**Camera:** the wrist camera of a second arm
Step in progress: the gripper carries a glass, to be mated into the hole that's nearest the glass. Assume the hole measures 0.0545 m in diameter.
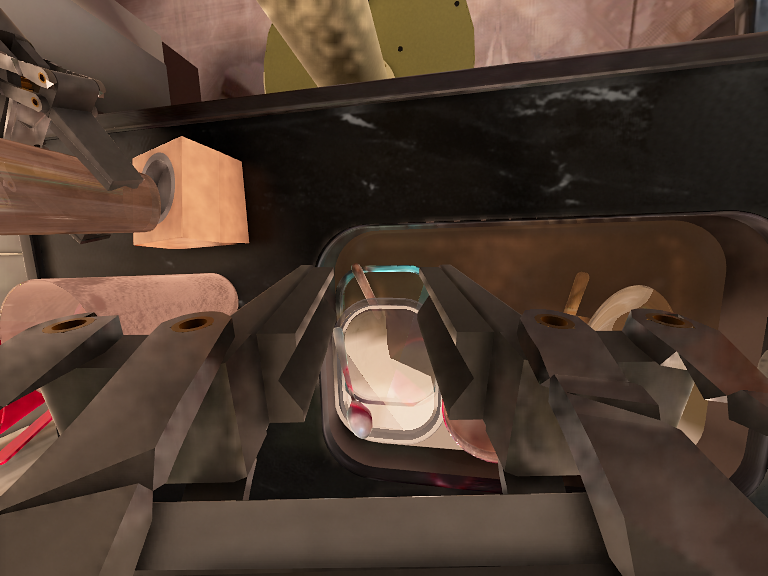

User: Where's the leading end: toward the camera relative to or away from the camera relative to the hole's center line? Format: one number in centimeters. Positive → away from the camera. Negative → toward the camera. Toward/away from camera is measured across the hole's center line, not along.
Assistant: -1.0
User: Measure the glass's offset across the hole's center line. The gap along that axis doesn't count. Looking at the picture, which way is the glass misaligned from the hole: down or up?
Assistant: Down
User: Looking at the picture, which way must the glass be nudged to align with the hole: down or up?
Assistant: Up
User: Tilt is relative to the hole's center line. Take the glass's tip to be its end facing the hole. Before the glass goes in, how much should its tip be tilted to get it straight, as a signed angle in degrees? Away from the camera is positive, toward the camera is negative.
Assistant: -4.1°
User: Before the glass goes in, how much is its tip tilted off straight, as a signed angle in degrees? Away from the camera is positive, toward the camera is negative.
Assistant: +4.1°
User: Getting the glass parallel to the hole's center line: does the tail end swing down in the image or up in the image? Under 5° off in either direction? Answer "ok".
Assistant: up
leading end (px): (146, 203)
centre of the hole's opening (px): (155, 188)
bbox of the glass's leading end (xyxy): [131, 174, 162, 231]
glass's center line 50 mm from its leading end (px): (69, 194)
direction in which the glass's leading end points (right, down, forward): [0.43, -0.13, 0.89]
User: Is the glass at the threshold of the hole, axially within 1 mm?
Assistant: no
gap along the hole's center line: 1.0 cm
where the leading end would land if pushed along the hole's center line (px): (159, 206)
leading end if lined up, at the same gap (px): (142, 185)
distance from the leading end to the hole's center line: 1.8 cm
